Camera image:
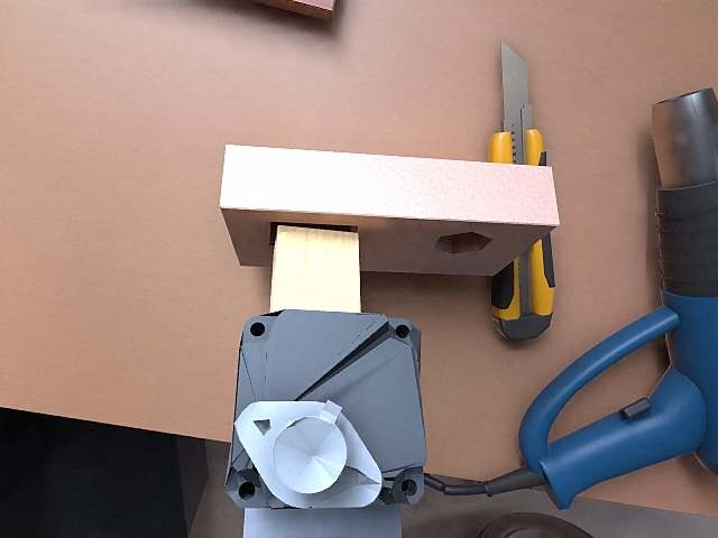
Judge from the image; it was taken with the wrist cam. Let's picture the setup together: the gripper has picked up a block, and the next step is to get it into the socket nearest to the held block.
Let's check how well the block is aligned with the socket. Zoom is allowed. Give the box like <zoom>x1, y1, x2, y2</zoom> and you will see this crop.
<zoom>250, 170, 420, 340</zoom>
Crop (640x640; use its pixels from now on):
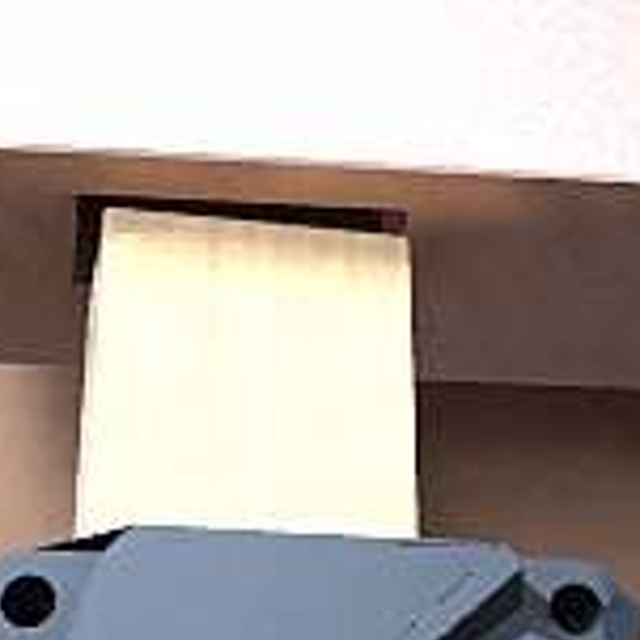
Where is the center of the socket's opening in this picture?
(231, 249)
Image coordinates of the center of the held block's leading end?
(244, 273)
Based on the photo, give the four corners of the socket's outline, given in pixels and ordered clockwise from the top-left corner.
(57, 192), (409, 210), (382, 299), (71, 285)
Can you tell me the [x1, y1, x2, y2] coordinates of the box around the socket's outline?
[57, 192, 409, 299]
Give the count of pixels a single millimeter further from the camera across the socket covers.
2.9
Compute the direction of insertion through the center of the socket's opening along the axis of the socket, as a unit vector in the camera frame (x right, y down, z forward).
[0.00, -0.95, 0.32]
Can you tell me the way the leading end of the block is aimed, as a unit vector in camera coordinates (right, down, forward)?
[-0.03, -0.89, 0.46]
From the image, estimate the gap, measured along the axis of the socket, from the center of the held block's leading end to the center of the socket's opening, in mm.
3.4
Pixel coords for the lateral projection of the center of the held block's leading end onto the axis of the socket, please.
(230, 273)
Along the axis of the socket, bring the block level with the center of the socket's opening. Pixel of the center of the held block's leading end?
(245, 249)
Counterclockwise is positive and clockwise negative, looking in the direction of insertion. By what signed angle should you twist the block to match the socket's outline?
+6°
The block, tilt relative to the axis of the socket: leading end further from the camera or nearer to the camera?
Further
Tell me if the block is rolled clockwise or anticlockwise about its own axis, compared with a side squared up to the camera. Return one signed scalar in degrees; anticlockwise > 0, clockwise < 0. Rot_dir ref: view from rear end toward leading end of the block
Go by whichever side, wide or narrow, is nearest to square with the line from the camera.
-8
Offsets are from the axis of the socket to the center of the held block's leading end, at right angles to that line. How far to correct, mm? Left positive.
1.8 mm
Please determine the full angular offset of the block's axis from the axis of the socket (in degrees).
9
